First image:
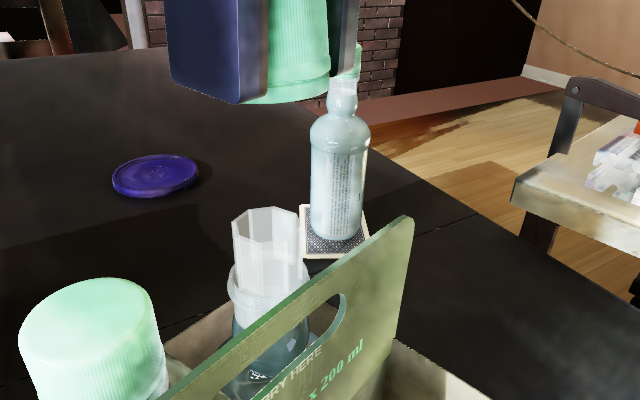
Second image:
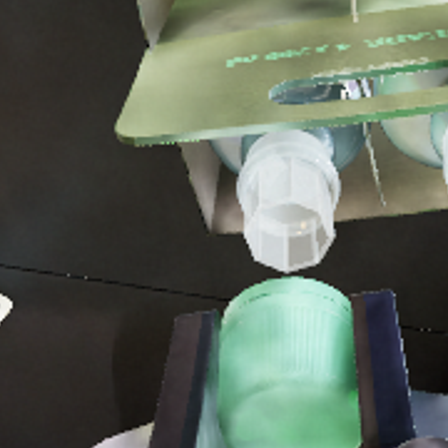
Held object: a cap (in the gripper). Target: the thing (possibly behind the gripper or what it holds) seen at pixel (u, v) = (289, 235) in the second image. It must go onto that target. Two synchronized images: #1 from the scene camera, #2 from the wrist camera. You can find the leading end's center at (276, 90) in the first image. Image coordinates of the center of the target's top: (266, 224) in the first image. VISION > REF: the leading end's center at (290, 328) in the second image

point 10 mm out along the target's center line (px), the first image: (265, 194)
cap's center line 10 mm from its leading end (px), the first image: (271, 45)
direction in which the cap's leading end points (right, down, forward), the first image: [0.06, 0.89, 0.44]
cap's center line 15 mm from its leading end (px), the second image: (292, 392)
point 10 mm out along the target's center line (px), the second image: (289, 260)
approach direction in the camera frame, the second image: [-0.01, -0.56, 0.83]
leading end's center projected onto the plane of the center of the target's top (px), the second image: (288, 214)
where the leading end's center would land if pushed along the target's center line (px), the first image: (279, 233)
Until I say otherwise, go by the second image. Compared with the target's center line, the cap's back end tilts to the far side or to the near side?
far side
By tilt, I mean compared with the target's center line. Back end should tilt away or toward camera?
toward
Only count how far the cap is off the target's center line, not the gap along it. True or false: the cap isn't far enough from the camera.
True
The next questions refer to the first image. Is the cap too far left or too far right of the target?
right
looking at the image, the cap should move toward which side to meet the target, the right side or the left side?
the left side
